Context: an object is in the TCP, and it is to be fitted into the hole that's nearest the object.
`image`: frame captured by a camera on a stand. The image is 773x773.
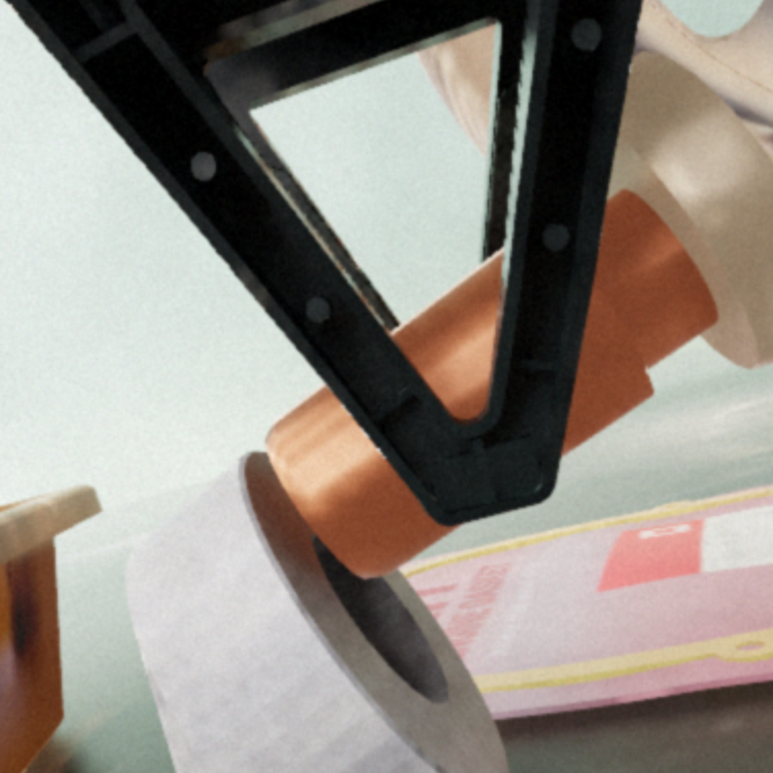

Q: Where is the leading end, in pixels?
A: [319, 505]
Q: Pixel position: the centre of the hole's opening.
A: [381, 612]
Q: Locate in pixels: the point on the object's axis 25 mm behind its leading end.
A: [473, 395]
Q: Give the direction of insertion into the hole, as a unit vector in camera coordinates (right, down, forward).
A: [-0.75, 0.60, 0.28]
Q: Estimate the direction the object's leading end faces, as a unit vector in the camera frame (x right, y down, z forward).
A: [-0.79, 0.56, 0.26]
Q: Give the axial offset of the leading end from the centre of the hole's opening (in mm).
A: 3.7
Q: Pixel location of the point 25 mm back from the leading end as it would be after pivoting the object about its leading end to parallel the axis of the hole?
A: [468, 387]
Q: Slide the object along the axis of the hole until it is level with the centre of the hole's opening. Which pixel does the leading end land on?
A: [299, 522]
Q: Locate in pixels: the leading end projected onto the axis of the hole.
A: [401, 597]
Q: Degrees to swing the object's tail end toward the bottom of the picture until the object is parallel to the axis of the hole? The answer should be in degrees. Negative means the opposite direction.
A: -3
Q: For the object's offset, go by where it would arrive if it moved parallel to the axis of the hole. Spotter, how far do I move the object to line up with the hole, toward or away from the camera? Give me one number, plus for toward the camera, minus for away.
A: -5.9 mm
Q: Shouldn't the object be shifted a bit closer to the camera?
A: No
